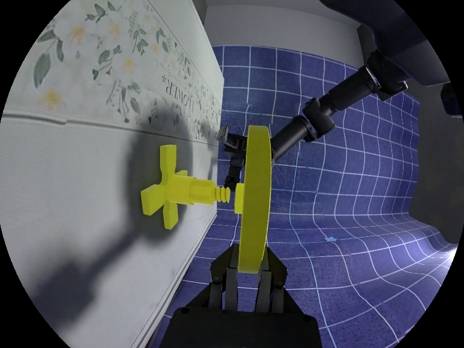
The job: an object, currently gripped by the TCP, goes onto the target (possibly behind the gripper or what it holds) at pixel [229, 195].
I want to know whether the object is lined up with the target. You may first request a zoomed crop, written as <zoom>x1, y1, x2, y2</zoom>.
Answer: <zoom>190, 160, 290, 260</zoom>
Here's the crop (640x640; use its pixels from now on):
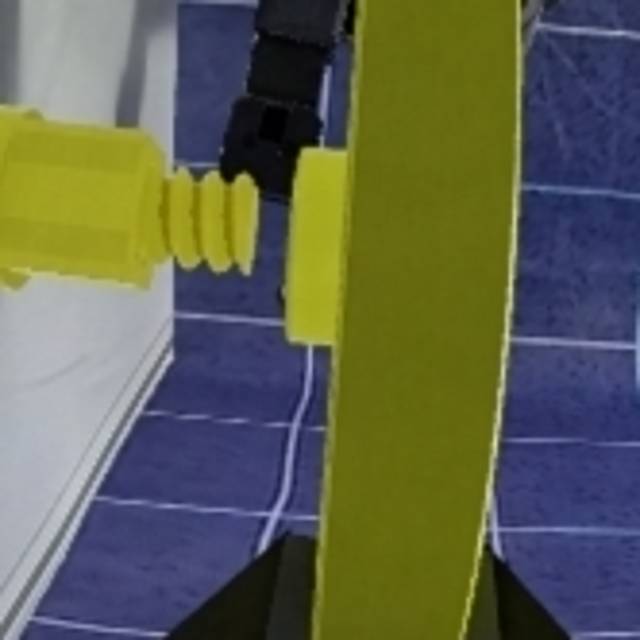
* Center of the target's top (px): (252, 230)
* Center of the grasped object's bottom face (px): (296, 244)
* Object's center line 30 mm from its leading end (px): (437, 254)
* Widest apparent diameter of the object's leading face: 194 px
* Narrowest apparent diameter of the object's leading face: 15 px
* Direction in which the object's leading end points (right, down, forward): [-0.99, -0.06, 0.11]
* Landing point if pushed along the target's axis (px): (248, 240)
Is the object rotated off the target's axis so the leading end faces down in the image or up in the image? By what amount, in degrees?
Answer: Down, 1.4°
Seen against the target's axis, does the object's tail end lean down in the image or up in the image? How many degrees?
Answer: Up, 1.4°
